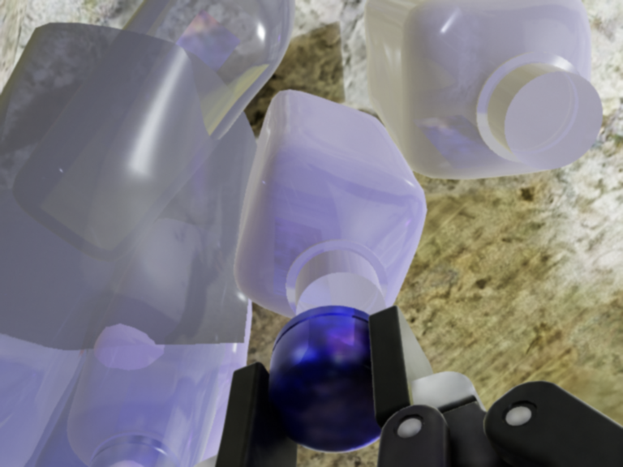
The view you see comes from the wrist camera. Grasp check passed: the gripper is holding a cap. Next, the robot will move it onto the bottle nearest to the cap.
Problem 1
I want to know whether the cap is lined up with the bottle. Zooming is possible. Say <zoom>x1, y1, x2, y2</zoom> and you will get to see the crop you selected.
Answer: <zoom>230, 217, 480, 467</zoom>
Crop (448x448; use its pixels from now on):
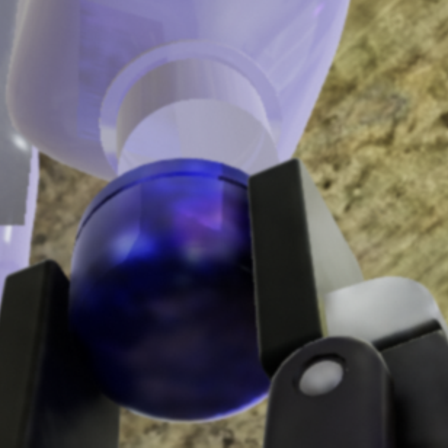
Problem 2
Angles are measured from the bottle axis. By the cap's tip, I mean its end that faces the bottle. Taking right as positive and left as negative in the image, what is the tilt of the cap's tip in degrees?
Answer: 4°
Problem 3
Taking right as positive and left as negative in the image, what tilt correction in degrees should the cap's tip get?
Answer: -4°
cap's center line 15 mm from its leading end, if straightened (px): [193, 314]
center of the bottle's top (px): [198, 172]
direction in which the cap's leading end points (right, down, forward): [0.02, -0.45, 0.89]
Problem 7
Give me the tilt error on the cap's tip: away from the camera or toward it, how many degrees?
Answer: Toward the camera, 5°
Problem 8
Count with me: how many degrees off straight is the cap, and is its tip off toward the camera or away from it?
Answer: 5 degrees, toward the camera.
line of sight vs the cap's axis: 37°
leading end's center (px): [185, 251]
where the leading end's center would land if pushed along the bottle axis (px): [174, 157]
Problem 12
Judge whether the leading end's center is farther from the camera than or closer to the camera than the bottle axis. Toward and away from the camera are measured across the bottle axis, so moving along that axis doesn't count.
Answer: closer
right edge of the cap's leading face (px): [296, 241]
